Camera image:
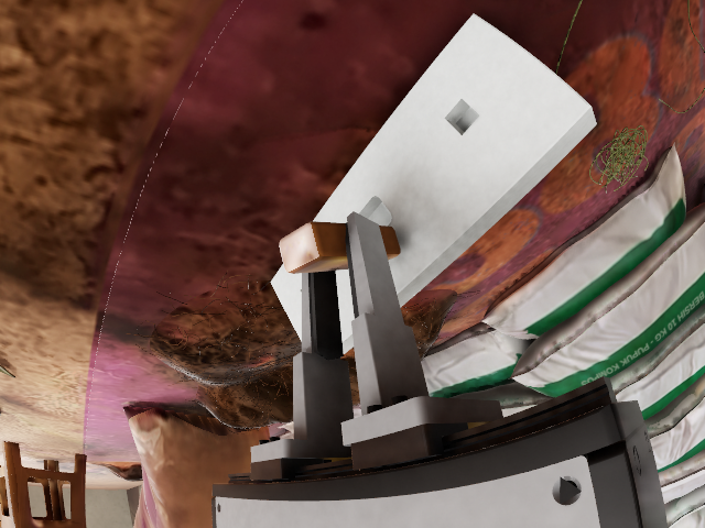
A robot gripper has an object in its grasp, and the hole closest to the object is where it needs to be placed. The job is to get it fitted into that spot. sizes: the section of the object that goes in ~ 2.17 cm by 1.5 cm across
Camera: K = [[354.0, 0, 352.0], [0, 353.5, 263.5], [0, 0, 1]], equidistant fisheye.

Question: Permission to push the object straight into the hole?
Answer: Not yet. Tilt the object's back end 4° down in the image and 2° farther from the camera, pivoting on its leading end. Turn it 19° counterclockwise, as seen from its back end. Move the object 12.9 mm up in the image and 7.9 mm farther from the camera. Then push it straight in.
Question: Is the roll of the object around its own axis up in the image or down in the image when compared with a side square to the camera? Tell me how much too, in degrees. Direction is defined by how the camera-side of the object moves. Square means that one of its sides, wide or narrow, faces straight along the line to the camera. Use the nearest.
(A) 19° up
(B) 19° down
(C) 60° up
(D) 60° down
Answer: A
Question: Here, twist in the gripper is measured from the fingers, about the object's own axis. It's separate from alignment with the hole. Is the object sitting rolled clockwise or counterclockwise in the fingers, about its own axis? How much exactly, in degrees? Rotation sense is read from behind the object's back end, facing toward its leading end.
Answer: Clockwise, 13°
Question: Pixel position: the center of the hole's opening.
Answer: (371, 221)
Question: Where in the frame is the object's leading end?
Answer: (382, 247)
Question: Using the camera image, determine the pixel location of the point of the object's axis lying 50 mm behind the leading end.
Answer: (303, 248)
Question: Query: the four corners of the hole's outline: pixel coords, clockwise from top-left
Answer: (375, 192), (394, 218), (366, 249), (350, 224)
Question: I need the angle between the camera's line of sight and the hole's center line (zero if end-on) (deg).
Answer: 40°
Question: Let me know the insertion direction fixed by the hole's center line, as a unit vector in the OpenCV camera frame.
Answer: [0.68, -0.11, 0.73]
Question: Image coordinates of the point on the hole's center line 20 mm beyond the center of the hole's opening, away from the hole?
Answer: (342, 222)
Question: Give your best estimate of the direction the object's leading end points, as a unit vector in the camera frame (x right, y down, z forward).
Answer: [0.65, -0.05, 0.76]
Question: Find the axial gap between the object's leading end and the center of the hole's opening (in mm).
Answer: 2.4 mm
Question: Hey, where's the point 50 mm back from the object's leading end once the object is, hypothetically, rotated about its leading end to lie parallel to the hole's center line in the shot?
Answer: (300, 257)
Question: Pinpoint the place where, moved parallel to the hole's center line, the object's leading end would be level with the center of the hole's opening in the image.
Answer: (385, 246)
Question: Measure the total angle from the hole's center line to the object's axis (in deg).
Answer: 4°
